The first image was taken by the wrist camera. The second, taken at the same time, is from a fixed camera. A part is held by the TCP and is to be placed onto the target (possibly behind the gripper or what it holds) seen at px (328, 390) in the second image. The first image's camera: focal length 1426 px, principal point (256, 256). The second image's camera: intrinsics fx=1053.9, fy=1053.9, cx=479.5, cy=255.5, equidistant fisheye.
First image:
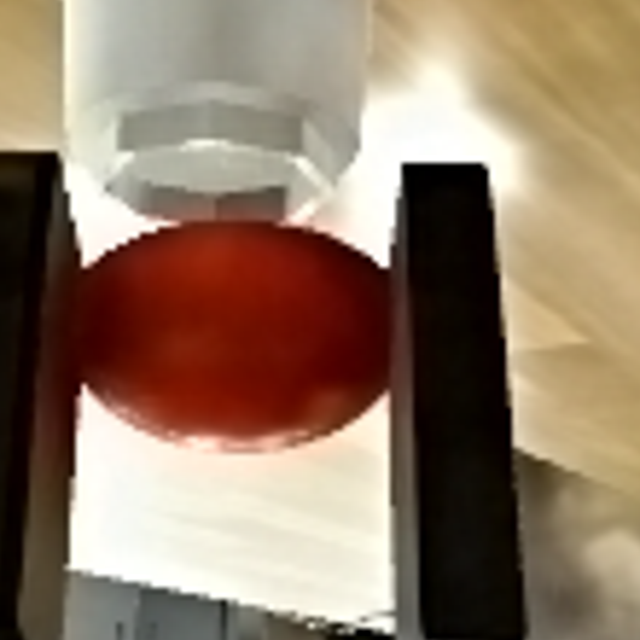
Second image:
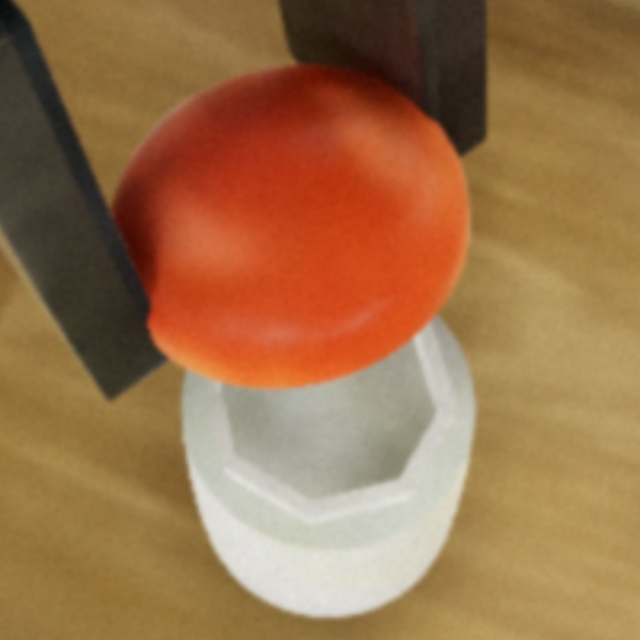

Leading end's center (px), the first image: (237, 313)
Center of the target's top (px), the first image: (213, 190)
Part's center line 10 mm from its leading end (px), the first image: (234, 415)
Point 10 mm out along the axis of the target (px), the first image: (210, 289)
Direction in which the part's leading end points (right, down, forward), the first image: [0.01, -0.83, 0.56]
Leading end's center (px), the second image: (291, 233)
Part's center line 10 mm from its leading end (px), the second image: (269, 152)
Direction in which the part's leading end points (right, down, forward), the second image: [0.02, 0.58, 0.81]
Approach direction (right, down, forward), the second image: [-0.14, 0.41, 0.90]
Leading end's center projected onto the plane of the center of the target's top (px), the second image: (294, 301)
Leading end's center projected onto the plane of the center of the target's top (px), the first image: (240, 153)
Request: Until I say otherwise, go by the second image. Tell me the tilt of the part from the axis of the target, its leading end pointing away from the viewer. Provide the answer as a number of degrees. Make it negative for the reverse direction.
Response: -12
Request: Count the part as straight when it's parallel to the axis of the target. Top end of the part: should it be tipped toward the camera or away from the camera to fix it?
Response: toward
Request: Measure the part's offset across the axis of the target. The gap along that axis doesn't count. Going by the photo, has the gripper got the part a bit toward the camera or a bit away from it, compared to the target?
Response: A bit away from the camera, 9 mm.
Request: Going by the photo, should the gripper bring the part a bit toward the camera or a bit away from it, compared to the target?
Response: A bit toward the camera, 9 mm.
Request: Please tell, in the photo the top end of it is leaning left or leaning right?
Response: left
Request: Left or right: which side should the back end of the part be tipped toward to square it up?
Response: Right
